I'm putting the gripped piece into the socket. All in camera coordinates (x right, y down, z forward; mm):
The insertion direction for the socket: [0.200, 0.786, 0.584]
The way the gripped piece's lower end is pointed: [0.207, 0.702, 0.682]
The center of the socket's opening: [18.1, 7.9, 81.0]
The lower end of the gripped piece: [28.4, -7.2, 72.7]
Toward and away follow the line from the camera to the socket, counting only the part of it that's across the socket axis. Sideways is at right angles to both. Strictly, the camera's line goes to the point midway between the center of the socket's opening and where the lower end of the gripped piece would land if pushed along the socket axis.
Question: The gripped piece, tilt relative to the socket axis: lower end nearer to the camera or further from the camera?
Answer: Further

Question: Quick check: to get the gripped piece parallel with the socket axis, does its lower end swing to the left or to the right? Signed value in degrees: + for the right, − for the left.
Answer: 1.1

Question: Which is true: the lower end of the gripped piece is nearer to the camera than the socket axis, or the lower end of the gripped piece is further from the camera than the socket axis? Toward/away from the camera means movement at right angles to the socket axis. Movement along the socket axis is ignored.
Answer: Further

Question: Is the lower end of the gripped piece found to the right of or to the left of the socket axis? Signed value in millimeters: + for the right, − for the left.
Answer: 13
